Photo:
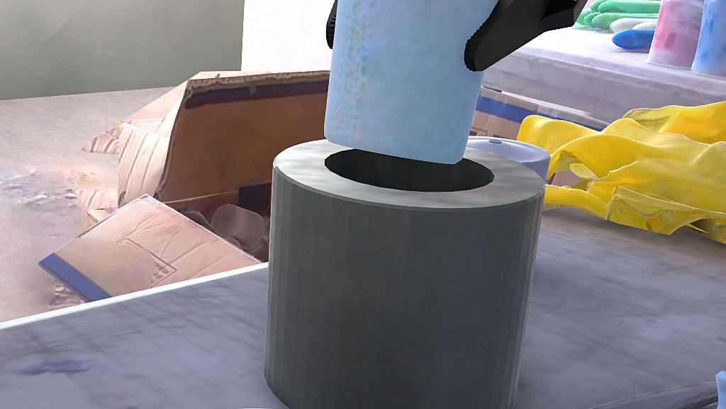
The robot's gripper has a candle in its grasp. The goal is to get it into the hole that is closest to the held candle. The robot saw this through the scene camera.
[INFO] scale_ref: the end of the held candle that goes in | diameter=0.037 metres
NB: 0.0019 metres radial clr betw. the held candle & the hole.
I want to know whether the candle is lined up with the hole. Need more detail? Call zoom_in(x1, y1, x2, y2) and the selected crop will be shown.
zoom_in(250, 0, 590, 340)
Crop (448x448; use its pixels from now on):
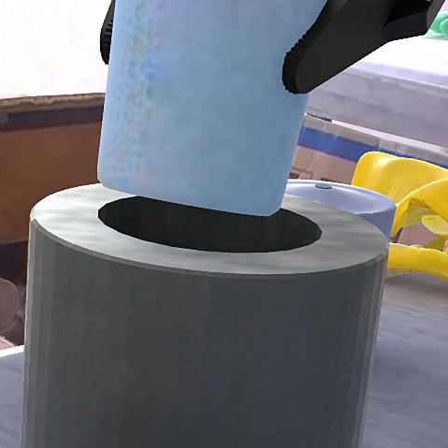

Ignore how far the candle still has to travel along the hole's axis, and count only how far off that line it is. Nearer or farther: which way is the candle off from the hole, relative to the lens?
Nearer

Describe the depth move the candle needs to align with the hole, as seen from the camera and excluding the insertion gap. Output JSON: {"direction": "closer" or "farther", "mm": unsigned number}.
{"direction": "farther", "mm": 2.8}

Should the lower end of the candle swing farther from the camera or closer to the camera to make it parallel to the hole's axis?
farther

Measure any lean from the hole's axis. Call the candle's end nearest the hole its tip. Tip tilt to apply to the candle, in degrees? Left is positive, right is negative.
-5°

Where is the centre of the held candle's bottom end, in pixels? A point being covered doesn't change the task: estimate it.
[186, 200]

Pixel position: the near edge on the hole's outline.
[207, 251]

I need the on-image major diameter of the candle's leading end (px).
185 px

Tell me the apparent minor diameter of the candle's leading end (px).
9 px

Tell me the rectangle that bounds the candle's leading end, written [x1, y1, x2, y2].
[96, 184, 277, 217]

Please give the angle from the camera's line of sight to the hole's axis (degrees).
76°

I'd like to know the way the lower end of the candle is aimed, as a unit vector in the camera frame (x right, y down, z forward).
[-0.17, 0.98, 0.11]

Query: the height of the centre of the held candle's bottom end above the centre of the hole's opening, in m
0.0041 m

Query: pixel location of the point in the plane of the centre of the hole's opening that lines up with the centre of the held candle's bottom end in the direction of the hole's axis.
[184, 222]

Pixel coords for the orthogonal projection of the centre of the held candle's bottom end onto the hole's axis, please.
[211, 199]

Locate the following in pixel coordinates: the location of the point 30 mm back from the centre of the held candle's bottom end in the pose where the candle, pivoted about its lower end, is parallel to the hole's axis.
[201, 31]
